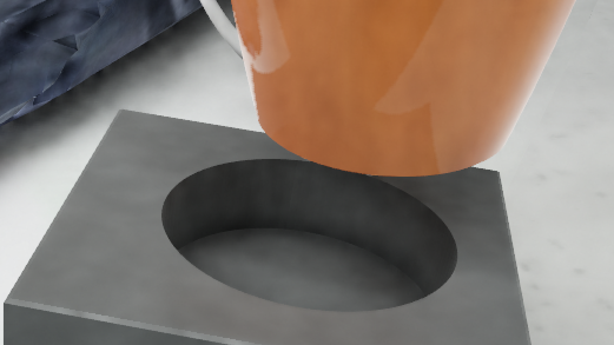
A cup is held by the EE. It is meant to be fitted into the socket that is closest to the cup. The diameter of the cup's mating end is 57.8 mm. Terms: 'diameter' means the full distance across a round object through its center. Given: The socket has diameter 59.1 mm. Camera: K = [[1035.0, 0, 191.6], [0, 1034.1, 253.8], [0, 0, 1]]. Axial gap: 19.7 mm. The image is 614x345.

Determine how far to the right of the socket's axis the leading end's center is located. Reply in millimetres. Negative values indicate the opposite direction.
9.8
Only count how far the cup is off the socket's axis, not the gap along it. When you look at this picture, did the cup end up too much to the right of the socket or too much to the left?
right
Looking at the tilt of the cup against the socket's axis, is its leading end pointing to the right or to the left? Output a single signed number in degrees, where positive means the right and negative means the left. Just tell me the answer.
5
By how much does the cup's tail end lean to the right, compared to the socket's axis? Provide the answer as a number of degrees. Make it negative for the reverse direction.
-5
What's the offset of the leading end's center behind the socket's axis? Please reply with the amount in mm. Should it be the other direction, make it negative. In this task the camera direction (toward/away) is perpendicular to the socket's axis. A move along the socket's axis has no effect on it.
11.7
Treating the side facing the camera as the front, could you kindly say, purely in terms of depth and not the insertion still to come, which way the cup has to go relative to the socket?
Toward the front
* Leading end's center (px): [380, 122]
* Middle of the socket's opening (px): [308, 226]
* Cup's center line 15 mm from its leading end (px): [388, 50]
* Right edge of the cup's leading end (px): [508, 134]
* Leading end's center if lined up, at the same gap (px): [325, 137]
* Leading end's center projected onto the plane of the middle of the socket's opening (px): [362, 208]
